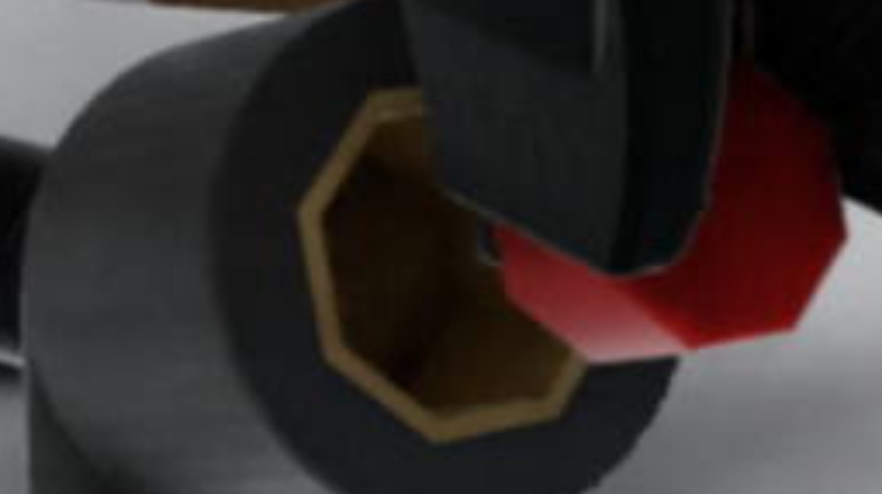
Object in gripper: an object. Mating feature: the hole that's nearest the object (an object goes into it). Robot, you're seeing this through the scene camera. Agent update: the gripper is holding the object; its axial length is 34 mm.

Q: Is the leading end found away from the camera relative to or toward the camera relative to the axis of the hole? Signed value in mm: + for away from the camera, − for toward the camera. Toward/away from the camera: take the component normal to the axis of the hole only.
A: -0.4
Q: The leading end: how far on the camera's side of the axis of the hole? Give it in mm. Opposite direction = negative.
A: 0.4
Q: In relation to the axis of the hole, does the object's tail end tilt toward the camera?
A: yes
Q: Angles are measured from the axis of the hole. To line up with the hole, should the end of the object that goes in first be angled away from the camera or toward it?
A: toward
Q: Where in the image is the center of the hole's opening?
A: [465, 257]
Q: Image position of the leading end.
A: [476, 244]
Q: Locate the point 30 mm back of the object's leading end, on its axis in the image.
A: [691, 207]
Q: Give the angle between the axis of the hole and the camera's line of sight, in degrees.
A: 31°
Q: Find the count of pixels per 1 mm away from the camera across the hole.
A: 12.7
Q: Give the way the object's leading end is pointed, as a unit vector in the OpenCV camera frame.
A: [-0.57, 0.04, 0.82]
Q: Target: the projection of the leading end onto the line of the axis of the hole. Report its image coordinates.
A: [484, 254]
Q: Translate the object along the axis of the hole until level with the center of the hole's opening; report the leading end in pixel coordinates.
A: [458, 247]
